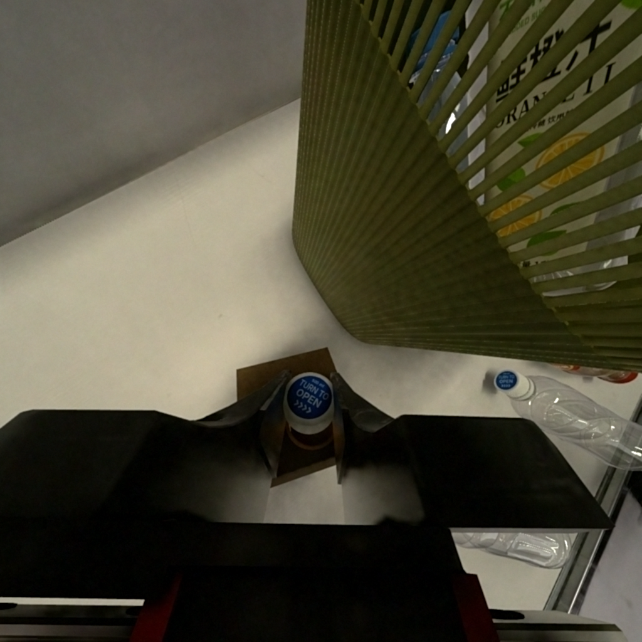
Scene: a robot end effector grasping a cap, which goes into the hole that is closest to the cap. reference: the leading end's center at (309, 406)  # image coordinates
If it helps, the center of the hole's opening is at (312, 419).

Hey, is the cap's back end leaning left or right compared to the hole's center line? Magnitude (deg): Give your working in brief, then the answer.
Leading end at (309, 406)
10 mm back along its center line: (309, 399)
If it were straight, that would be at (308, 399)
The difference has a component of 0.9 px right
At about 1.77 px/mm, that's 0.9 / 1.77 = 0.5 mm
Its back end leans asin(0.5 / 10) = 3° that way, so its leading end points left
Answer: 3° right
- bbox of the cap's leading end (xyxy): [284, 383, 335, 434]
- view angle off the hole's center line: 19°
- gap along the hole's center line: 22.2 mm
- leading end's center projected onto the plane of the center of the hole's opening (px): (311, 419)
